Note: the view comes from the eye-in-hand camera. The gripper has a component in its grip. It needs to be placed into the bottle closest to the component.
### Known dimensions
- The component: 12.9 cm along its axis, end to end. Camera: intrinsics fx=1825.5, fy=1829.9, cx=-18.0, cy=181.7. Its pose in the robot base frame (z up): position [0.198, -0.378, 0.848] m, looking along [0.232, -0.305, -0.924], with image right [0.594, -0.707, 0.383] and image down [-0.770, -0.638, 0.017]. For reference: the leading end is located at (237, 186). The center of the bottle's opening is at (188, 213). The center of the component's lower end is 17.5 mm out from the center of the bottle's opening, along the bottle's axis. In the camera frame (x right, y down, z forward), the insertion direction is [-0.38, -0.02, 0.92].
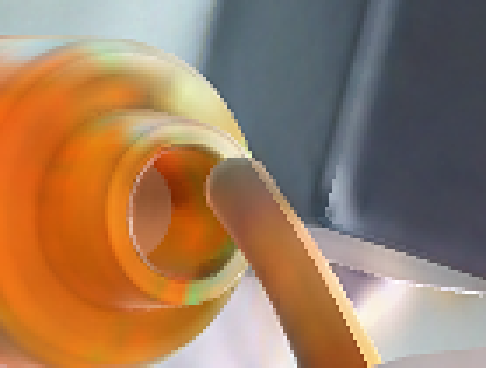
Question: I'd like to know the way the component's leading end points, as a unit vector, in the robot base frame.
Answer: [0.43, -0.11, -0.90]
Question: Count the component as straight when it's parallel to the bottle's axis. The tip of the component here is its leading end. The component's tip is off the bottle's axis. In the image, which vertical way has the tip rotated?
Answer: Up
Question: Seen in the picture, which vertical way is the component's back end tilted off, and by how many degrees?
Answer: Down, 16°
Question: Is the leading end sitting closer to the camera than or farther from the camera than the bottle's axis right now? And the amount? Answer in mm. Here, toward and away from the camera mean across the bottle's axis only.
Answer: 4 mm closer
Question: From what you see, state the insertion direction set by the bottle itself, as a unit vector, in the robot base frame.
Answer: [0.00, 0.00, -1.00]
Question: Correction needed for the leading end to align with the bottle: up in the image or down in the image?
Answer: down
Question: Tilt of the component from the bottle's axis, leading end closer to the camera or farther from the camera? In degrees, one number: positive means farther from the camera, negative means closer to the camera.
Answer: 21
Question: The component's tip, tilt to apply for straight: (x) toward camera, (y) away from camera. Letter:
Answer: x
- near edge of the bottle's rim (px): (129, 210)
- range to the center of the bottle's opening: 20.6 cm
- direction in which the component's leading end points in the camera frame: [-0.01, -0.27, 0.96]
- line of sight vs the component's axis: 18 degrees
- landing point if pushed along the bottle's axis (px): (156, 183)
